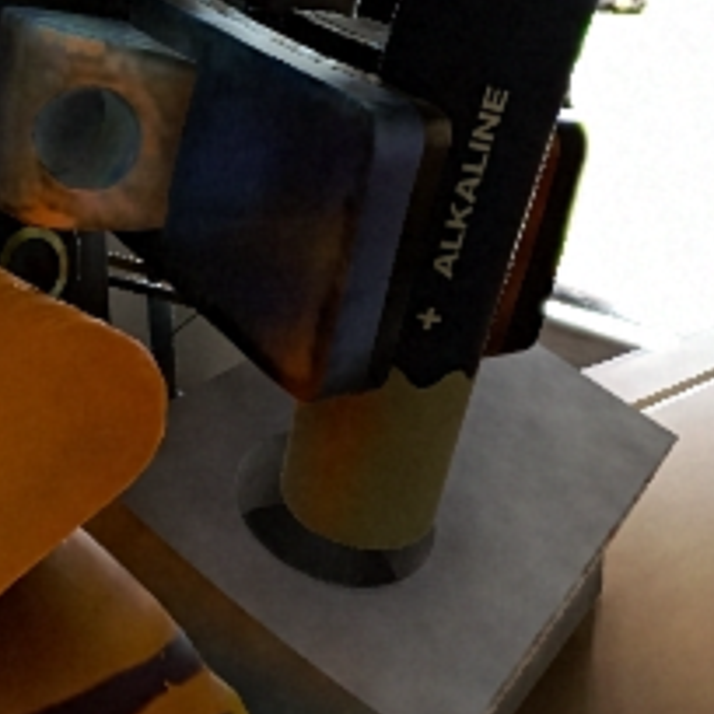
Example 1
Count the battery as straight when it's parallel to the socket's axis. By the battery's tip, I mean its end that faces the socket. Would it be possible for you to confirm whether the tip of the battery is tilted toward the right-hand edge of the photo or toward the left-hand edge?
It is tilted toward the right-hand edge.

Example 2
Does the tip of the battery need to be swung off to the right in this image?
No.

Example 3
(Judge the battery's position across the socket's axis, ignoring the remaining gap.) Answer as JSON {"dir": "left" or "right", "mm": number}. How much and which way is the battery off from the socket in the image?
{"dir": "right", "mm": 1.8}

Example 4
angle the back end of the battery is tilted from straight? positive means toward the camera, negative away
-8°

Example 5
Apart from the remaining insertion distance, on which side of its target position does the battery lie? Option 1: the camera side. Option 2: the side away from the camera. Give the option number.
1
